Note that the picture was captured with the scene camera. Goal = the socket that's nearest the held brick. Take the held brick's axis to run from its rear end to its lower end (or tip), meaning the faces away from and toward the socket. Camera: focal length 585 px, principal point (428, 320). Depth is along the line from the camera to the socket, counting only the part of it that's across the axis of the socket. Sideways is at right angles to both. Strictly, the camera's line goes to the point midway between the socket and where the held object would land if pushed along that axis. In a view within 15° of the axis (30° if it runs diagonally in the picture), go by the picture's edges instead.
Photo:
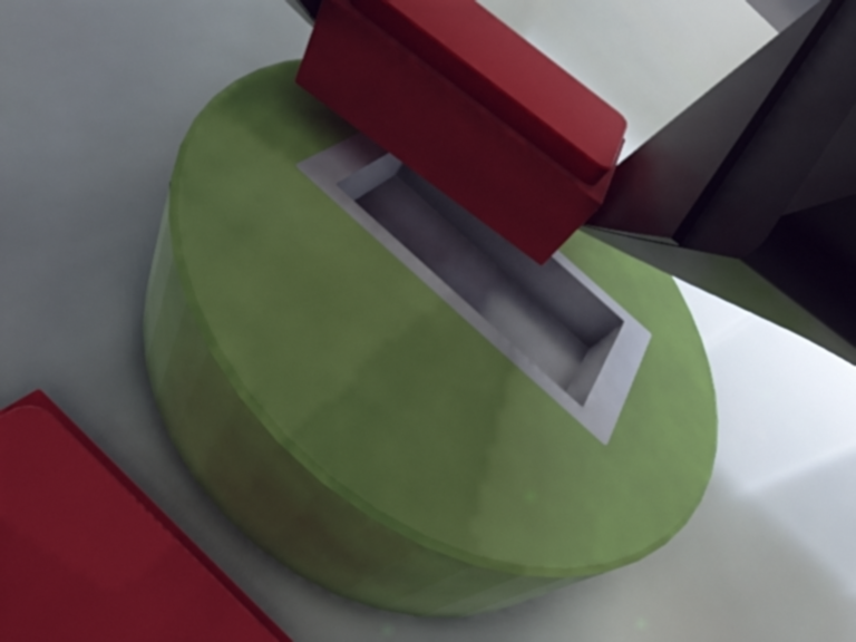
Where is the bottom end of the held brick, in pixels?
(447, 145)
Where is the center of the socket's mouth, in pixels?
(492, 258)
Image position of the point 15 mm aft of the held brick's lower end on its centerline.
(481, 91)
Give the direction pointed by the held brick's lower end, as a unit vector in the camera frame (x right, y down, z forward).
[-0.45, 0.54, 0.71]
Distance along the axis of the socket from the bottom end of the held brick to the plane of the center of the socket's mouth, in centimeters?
0.45 cm
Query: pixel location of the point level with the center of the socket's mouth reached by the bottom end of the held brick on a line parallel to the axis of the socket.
(437, 160)
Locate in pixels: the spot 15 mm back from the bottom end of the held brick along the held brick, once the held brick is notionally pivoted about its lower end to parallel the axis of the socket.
(482, 91)
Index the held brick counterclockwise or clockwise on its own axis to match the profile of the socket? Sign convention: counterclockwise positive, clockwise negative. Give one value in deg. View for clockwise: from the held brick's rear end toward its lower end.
-8
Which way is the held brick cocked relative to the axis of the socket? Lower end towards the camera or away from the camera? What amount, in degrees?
1 degree away
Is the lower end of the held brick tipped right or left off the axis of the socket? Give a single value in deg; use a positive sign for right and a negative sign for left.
1
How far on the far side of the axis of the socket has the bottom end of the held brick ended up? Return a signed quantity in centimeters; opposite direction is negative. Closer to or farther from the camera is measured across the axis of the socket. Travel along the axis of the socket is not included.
1.74
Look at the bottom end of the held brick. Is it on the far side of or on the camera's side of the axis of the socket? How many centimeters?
1.74 cm to the far side
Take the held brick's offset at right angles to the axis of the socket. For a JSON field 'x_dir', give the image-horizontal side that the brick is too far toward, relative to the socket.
left
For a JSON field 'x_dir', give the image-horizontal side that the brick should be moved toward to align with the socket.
right
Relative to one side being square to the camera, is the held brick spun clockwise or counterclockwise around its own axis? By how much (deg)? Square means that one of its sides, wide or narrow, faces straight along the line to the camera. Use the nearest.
5 degrees clockwise
